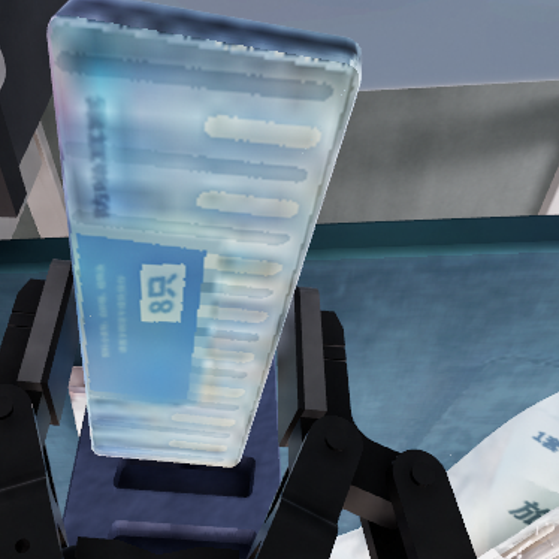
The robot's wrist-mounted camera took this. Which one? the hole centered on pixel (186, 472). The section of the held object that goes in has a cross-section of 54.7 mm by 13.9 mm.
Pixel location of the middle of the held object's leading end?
[170, 447]
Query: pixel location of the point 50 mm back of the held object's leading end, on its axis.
[180, 365]
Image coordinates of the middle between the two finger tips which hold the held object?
[184, 302]
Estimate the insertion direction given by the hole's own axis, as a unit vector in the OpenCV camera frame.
[-0.10, 0.65, 0.76]
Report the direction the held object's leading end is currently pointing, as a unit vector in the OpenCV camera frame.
[-0.11, 0.65, 0.75]
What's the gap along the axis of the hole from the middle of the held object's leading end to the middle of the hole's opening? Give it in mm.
35.4 mm
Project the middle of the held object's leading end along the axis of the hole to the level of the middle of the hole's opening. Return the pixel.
[166, 489]
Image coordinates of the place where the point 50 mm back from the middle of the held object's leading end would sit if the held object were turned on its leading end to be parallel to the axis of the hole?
[178, 365]
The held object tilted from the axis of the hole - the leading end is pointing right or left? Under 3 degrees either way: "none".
none
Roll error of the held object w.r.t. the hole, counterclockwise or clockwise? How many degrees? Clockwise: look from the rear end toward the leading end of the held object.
0 degrees
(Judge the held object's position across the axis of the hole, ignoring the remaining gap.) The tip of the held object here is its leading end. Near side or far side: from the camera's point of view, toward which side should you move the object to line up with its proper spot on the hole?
Far side
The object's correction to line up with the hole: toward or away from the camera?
Away
